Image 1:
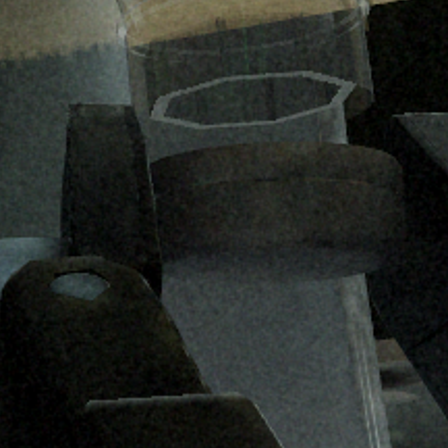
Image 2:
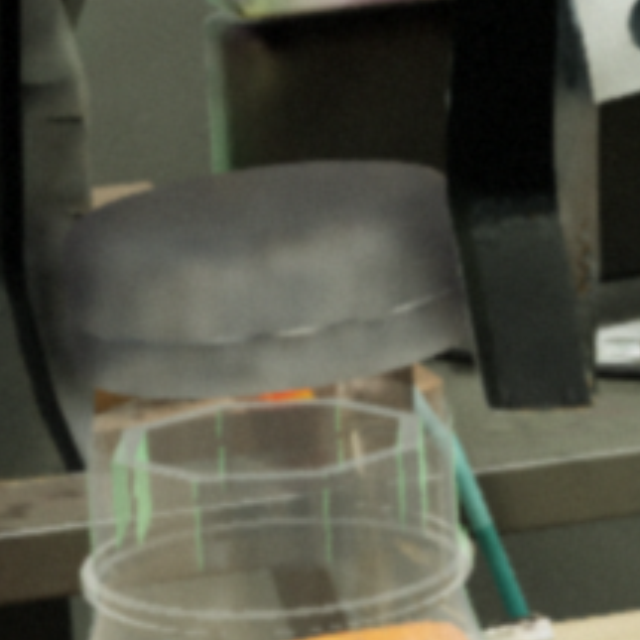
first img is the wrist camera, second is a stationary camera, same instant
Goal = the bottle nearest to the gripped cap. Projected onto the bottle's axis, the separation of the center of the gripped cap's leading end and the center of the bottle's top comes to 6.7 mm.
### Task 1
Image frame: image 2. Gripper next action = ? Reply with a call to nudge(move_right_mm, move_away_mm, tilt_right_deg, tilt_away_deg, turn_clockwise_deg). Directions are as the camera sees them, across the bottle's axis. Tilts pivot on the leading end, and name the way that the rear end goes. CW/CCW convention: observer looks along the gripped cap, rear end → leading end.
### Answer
nudge(-1.0, 2.2, 4, 0, 0)
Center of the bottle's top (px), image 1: (251, 101)
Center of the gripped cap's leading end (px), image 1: (267, 171)
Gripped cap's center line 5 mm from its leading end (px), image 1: (270, 220)
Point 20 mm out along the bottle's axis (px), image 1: (275, 301)
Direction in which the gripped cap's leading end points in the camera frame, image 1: [-0.02, -0.96, 0.27]
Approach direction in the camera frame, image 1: [-0.08, -0.96, 0.28]
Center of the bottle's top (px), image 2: (268, 437)
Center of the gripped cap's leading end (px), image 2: (278, 344)
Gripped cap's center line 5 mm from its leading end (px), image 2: (268, 268)
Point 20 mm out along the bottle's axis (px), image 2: (249, 135)
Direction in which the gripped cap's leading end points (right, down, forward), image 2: [0.13, 0.99, 0.10]
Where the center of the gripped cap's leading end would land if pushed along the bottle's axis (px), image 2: (284, 445)
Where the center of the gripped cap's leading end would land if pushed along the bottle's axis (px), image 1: (259, 106)
